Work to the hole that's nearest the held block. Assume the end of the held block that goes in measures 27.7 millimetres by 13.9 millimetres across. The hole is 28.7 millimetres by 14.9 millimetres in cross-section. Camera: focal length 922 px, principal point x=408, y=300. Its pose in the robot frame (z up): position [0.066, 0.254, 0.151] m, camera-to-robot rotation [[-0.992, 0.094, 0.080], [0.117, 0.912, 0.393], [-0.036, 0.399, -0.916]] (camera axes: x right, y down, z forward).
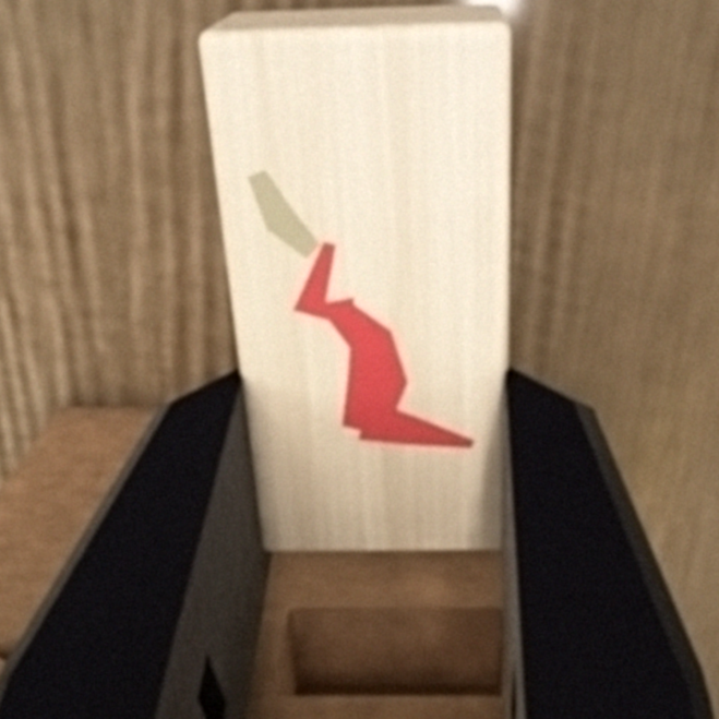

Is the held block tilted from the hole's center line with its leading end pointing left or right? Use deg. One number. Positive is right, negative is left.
1

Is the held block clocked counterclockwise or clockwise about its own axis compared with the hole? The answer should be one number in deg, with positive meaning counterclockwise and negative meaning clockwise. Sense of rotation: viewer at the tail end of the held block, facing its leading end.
0

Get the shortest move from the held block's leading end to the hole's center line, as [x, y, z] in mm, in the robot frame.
[-0.4, 0.0, 1.9]

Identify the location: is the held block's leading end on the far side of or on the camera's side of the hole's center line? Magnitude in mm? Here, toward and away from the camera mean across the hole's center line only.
1.9 mm to the far side

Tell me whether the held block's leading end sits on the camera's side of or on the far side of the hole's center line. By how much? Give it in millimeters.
1.9 mm to the far side

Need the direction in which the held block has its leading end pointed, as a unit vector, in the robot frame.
[0.08, 1.00, -0.01]

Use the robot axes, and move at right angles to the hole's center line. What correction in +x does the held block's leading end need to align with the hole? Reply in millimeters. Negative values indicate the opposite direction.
-0.4

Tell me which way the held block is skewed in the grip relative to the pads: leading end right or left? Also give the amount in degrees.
0 degrees

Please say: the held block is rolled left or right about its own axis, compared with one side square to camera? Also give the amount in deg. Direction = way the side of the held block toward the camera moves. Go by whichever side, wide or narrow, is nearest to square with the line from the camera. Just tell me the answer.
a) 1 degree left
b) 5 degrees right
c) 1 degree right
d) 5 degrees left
d

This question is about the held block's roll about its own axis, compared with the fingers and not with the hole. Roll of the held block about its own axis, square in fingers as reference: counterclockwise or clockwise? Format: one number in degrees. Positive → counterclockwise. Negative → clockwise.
1

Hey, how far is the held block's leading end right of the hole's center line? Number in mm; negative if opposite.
-0.2

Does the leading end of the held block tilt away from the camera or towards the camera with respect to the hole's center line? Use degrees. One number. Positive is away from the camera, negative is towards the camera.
1

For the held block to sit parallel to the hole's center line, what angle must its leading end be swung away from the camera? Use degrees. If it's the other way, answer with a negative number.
-1
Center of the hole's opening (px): x=393, y=648
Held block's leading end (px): x=386, y=515
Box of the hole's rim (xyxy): [271, 607, 512, 695]
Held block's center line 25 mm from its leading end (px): x=376, y=327
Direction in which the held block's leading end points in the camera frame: [0.04, 0.91, 0.41]
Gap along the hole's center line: 18.9 mm
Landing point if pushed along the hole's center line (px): x=391, y=638
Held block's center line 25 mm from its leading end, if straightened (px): x=379, y=326
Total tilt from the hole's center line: 1 degree
